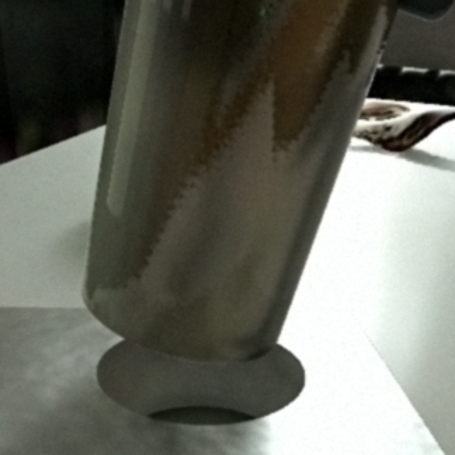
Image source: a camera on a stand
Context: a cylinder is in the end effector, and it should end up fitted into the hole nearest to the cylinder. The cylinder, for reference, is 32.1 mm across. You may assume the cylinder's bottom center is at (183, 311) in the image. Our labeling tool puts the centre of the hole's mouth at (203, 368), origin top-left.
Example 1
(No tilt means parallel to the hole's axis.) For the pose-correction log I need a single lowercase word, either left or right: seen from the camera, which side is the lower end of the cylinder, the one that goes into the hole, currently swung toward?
left

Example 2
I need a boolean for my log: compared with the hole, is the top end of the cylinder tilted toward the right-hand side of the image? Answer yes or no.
yes

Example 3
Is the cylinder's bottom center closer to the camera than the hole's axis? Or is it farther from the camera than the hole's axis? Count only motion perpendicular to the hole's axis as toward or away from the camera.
farther

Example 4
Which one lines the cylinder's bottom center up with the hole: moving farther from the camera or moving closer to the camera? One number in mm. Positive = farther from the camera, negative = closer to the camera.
-5.1

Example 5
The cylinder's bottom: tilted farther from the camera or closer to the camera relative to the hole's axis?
farther

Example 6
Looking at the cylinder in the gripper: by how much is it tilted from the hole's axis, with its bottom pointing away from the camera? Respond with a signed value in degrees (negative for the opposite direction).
3
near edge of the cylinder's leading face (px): (179, 361)
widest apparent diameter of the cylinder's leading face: 204 px
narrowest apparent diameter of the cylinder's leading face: 86 px
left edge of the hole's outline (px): (97, 365)
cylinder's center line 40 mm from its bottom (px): (255, 35)
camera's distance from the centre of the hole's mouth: 9.8 cm
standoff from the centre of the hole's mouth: 7.5 mm
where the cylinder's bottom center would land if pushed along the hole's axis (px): (182, 353)
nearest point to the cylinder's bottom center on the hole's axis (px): (204, 325)
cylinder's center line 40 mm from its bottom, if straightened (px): (184, 19)
